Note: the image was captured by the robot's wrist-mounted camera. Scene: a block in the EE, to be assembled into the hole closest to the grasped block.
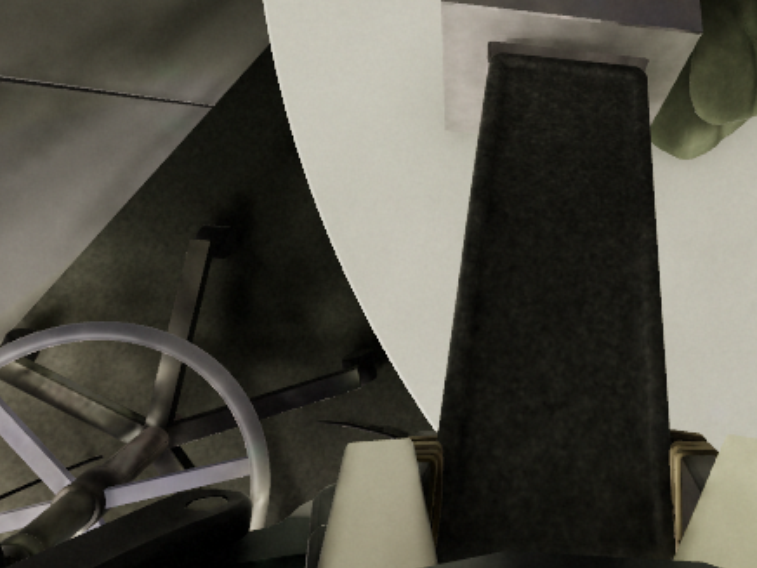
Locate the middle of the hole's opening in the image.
(563, 78)
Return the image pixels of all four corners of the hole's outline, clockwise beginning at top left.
(488, 40), (651, 58), (627, 109), (484, 95)
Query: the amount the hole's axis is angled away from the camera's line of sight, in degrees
58
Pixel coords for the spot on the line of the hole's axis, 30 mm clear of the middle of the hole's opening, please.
(560, 160)
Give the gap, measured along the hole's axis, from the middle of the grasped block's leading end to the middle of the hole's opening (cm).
0.60
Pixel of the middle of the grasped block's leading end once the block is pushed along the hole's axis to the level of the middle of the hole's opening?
(565, 72)
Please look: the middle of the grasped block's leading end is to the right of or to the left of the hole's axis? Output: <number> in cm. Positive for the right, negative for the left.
0.04
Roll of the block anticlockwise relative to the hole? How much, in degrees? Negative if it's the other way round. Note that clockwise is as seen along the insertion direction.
1
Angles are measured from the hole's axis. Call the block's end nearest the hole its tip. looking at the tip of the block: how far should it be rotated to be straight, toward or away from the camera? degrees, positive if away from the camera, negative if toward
-8°
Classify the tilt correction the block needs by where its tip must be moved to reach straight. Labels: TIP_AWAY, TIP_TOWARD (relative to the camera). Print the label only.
TIP_TOWARD
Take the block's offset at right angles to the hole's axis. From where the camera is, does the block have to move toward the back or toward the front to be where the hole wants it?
back
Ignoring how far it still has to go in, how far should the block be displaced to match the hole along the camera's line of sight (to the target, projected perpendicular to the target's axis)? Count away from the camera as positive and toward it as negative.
+3.3 mm
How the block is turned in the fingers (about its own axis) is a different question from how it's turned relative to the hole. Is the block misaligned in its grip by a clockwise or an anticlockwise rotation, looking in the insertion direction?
Clockwise
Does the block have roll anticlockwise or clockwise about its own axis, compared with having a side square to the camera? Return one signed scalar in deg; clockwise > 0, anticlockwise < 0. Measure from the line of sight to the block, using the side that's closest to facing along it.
6
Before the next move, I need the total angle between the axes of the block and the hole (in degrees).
8
